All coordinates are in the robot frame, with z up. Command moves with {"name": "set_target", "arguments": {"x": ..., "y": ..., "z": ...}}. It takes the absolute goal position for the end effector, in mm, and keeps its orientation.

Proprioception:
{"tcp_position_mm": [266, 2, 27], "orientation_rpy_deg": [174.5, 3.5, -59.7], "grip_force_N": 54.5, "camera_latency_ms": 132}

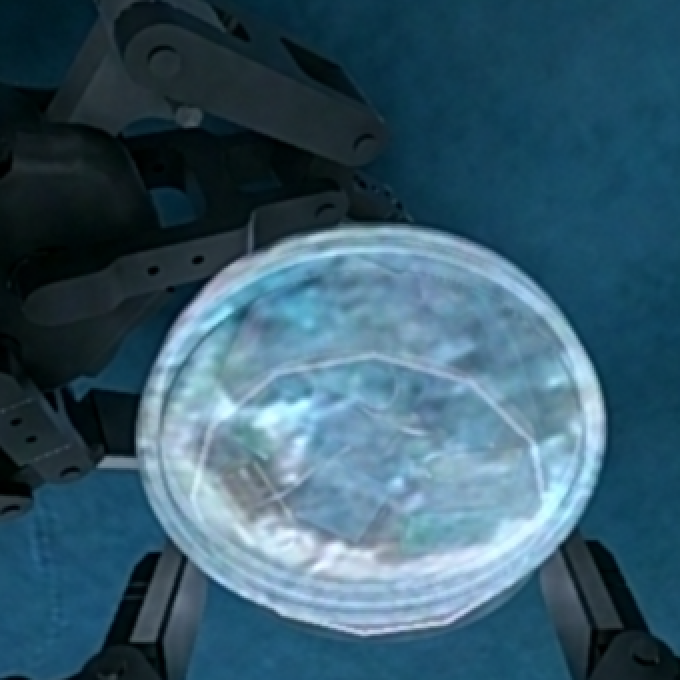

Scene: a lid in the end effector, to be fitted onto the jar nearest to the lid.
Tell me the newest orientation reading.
[174.5, 3.5, -59.7]

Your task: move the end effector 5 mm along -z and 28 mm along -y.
{"name": "set_target", "arguments": {"x": 266, "y": -26, "z": 22}}
